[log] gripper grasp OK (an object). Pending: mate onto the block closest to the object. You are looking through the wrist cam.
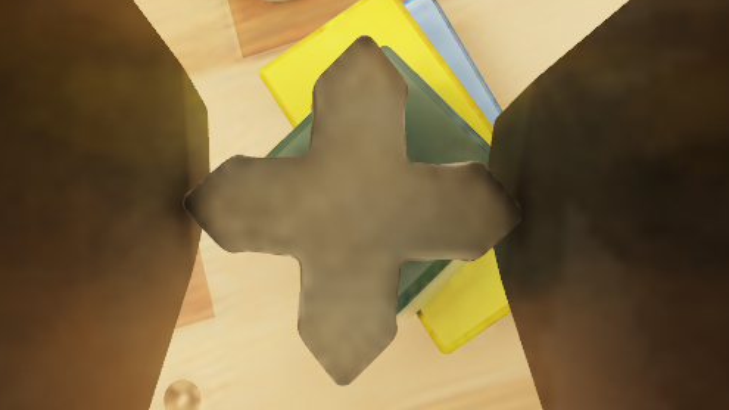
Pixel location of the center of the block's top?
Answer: (379, 182)
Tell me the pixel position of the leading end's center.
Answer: (343, 201)
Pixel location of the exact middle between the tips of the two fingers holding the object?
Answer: (339, 151)
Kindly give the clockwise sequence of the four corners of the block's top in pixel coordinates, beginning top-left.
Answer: (235, 181), (384, 39), (531, 183), (373, 336)
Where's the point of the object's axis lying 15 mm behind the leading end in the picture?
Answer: (348, 204)
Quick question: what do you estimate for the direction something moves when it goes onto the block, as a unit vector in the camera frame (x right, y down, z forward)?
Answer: [0.17, 0.23, 0.96]
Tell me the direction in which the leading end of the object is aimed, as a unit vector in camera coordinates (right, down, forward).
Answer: [-0.02, 0.10, 0.99]
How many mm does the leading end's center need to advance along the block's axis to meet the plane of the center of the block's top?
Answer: Unclear when looking along the axis: roughly 7 to 21 mm. A side view would settle it.
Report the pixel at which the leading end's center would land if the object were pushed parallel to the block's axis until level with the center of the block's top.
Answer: (357, 211)
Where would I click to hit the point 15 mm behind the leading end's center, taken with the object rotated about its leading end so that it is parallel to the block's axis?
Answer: (322, 185)
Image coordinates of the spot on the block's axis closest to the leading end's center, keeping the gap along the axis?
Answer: (367, 168)
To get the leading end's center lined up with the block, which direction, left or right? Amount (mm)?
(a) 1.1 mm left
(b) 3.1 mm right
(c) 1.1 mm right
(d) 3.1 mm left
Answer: b
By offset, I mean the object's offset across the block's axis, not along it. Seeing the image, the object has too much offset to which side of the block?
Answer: The left
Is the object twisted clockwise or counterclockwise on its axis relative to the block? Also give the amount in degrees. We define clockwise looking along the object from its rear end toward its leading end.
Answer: 1° clockwise
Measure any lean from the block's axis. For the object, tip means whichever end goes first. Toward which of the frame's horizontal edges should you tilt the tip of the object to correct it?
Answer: Toward the bottom edge
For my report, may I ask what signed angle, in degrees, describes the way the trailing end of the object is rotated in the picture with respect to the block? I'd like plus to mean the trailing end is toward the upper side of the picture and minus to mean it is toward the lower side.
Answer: -8°
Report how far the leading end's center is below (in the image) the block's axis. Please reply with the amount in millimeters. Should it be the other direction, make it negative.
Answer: 4.0
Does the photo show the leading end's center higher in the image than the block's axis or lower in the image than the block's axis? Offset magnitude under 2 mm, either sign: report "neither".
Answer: Lower
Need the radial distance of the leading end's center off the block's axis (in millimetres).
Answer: 5.0
